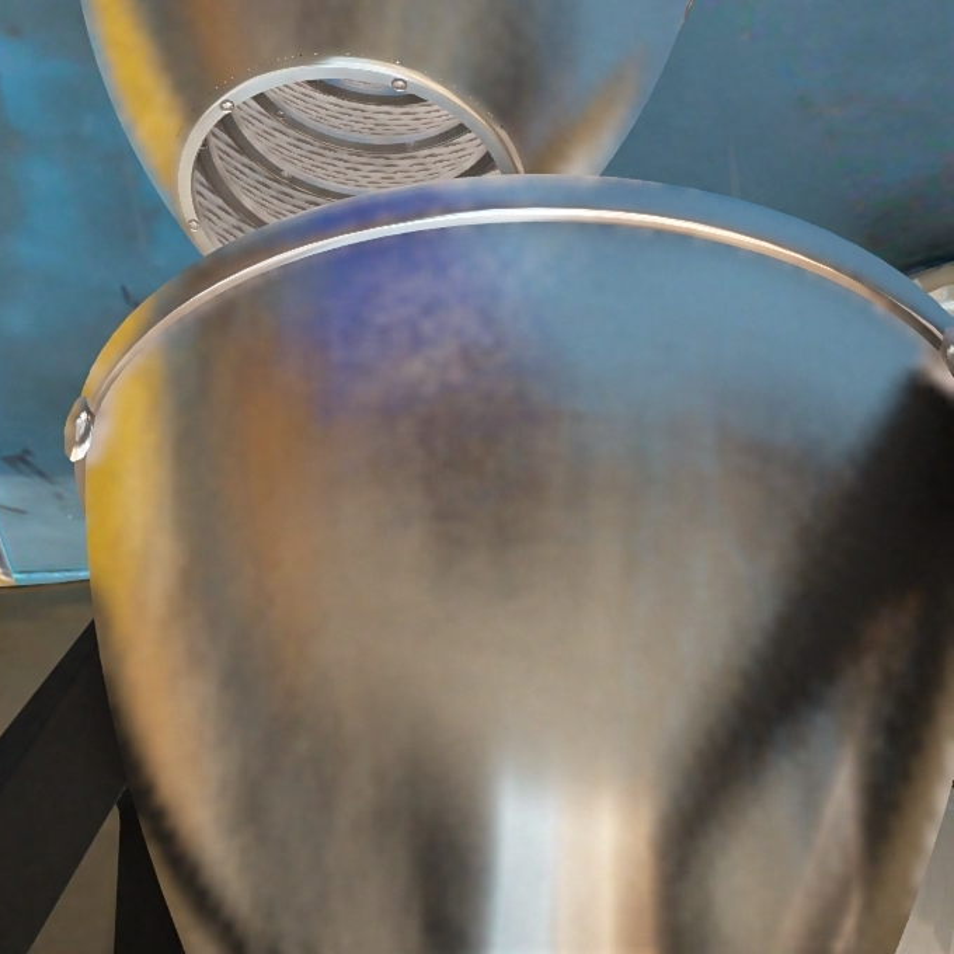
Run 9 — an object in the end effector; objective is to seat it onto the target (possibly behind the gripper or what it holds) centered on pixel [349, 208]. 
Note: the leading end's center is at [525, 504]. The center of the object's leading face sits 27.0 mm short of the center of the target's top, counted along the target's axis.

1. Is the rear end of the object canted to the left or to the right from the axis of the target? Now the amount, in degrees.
Right, 1°
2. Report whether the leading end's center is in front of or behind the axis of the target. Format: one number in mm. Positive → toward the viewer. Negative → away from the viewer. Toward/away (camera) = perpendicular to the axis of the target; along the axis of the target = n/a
-5.2
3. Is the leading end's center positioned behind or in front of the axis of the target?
Behind
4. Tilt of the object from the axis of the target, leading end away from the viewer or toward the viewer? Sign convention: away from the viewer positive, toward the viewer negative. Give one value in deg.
0
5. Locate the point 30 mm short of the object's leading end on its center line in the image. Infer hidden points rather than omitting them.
[527, 884]
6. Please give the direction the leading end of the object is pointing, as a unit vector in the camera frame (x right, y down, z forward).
[0.05, -0.80, 0.60]
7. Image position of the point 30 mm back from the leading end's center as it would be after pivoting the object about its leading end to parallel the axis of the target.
[520, 882]
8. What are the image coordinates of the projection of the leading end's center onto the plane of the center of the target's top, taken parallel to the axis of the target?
[529, 262]
